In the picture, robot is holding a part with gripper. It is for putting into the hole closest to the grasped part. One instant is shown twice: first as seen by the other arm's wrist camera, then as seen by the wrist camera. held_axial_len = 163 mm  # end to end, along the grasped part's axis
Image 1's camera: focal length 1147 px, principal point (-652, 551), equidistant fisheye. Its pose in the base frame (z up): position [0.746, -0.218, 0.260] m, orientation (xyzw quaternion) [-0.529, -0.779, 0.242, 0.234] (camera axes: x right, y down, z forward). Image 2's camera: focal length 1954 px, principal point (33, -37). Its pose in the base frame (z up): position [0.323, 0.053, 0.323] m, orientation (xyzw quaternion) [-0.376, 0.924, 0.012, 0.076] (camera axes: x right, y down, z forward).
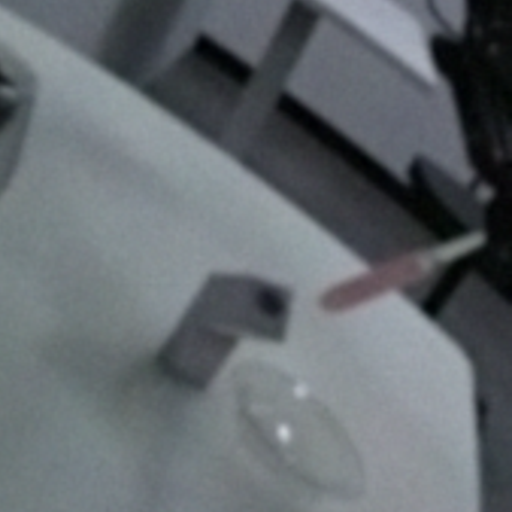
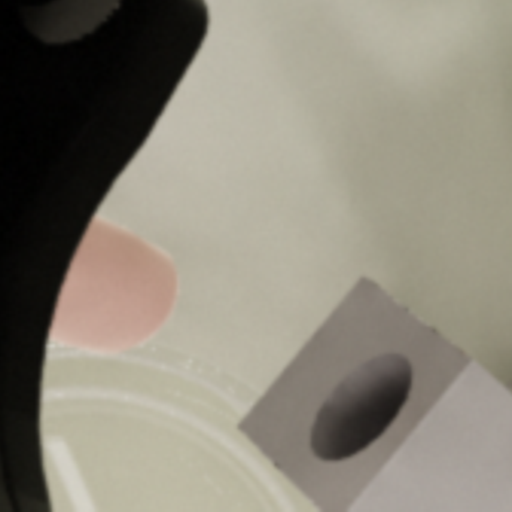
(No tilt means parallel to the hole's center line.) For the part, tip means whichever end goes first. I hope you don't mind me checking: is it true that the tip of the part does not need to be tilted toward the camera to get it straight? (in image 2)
No
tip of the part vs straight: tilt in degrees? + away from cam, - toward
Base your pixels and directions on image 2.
+20°
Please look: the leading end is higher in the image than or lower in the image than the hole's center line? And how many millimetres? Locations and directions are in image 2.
lower, 6.8 mm
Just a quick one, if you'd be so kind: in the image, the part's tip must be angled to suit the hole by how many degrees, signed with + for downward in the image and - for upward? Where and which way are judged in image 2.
+8°
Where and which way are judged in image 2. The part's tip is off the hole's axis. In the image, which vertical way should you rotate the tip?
Down
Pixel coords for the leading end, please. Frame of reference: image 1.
(323, 305)
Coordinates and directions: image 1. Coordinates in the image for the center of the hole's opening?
(270, 302)
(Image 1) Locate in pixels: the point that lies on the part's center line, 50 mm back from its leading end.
(402, 273)
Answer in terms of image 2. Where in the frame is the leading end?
(153, 311)
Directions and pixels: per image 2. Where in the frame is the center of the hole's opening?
(361, 406)
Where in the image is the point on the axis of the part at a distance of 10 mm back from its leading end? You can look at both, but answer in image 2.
(106, 291)
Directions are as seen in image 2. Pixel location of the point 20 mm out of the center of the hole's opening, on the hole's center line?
(263, 325)
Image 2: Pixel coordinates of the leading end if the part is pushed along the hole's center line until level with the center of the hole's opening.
(335, 457)
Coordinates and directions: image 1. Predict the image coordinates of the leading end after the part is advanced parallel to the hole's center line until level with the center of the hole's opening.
(282, 302)
